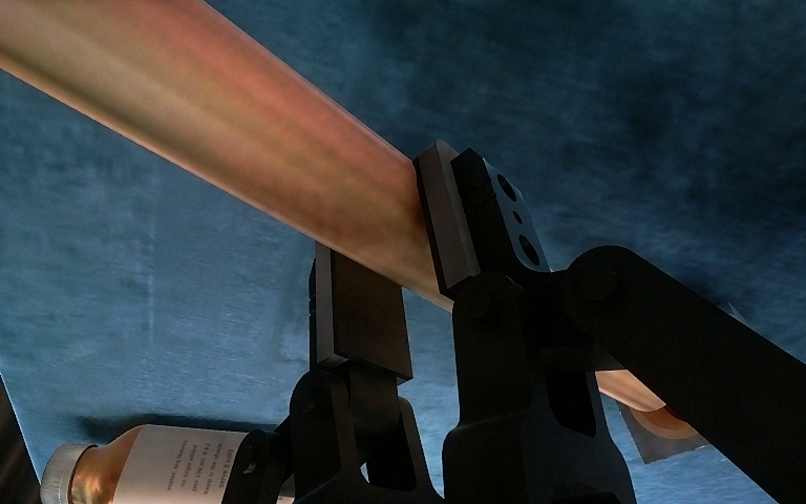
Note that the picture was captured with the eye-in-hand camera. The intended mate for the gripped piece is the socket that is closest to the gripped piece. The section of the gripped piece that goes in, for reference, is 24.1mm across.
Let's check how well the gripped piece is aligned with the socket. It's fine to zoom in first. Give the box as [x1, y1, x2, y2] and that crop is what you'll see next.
[610, 280, 780, 450]
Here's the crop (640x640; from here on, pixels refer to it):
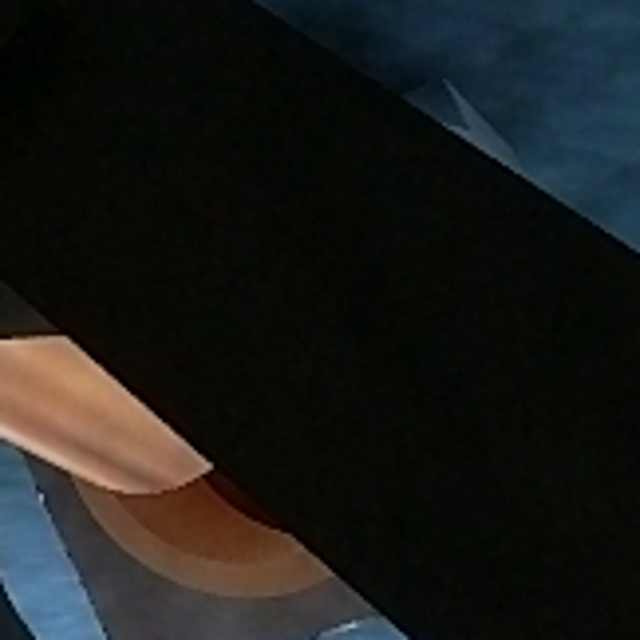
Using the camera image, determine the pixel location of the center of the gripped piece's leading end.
[136, 383]
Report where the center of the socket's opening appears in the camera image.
[218, 431]
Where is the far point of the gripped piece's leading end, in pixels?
[28, 399]
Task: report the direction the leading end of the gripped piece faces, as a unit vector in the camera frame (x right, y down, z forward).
[0.66, 0.40, 0.63]
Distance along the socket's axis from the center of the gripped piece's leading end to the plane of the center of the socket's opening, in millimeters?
5.0 mm
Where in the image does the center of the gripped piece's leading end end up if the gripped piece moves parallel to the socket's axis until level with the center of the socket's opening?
[151, 382]
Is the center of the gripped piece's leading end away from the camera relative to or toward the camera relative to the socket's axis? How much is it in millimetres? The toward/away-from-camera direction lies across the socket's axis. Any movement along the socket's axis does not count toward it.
away, 5.4 mm
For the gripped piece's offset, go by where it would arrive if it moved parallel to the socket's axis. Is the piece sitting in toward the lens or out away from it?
out
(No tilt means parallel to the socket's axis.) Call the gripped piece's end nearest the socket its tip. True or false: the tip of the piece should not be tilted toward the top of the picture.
False
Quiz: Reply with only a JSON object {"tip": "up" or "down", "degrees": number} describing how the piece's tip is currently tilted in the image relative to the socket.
{"tip": "down", "degrees": 15.9}
